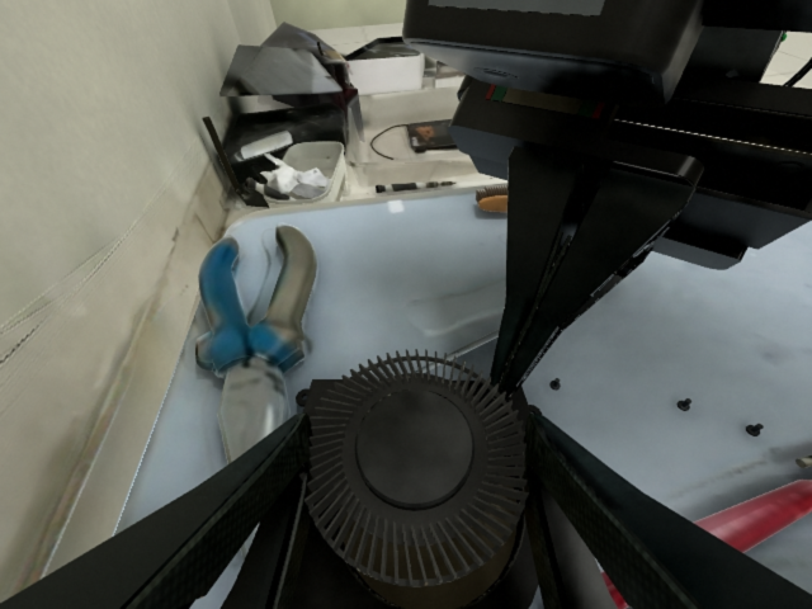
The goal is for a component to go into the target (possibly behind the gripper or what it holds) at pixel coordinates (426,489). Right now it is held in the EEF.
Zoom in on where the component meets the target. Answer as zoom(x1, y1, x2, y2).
zoom(230, 219, 620, 609)
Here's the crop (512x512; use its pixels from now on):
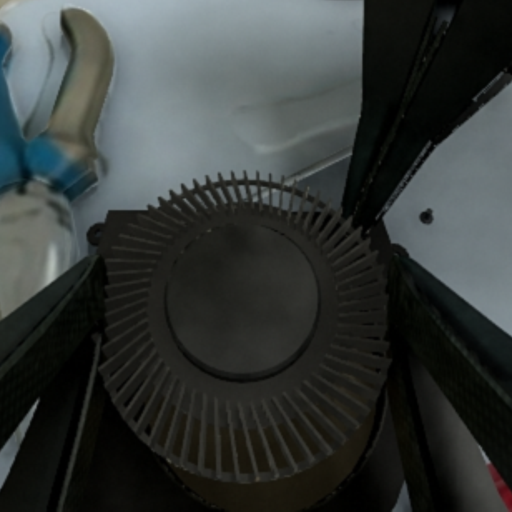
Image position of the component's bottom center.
(242,301)
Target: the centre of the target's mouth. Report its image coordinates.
(258,355)
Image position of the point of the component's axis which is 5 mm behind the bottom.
(241,291)
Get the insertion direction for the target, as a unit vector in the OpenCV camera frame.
[0.06, 0.66, 0.75]
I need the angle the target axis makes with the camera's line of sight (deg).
15
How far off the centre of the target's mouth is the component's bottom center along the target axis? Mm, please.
Can't tell exactly from nearly end-on: roughly 24 to 38 mm. A side view would help.
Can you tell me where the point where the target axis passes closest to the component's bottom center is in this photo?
(256,314)
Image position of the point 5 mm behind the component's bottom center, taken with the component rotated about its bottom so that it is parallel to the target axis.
(241,292)
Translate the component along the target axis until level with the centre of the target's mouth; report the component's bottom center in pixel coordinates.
(247,343)
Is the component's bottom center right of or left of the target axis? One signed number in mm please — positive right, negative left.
-2.5
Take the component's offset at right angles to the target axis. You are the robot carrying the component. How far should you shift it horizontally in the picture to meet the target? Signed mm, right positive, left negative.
+2.5 mm
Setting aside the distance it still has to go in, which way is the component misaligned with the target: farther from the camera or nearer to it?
Farther
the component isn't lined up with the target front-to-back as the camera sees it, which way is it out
back, away from the camera
